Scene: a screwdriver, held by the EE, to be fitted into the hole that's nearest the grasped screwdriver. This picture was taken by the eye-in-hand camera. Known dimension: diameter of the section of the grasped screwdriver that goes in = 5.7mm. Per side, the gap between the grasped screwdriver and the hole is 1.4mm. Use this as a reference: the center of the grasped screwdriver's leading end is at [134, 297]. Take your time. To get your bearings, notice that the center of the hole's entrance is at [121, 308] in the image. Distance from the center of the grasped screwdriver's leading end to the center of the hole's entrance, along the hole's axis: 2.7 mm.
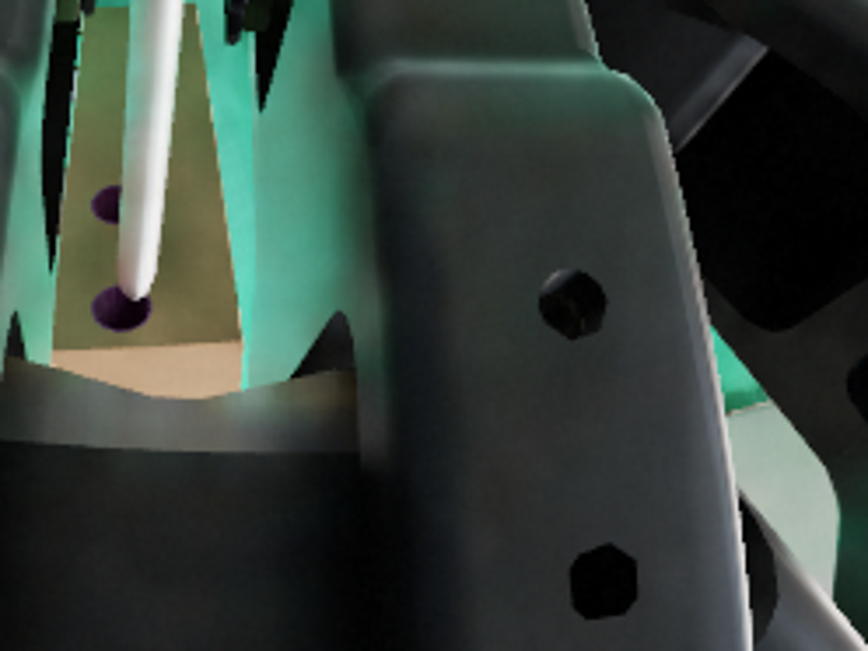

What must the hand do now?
Swing the screwdriver's back end 4° to the left and 7° further from the camera, pivoting on its leading end. Shift the screwdriver 2.0 mm to the left. Then push it straight in.
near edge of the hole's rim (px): [123, 330]
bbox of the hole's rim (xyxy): [94, 287, 149, 329]
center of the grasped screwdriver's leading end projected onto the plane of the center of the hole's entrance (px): [134, 307]
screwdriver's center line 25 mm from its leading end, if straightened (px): [127, 186]
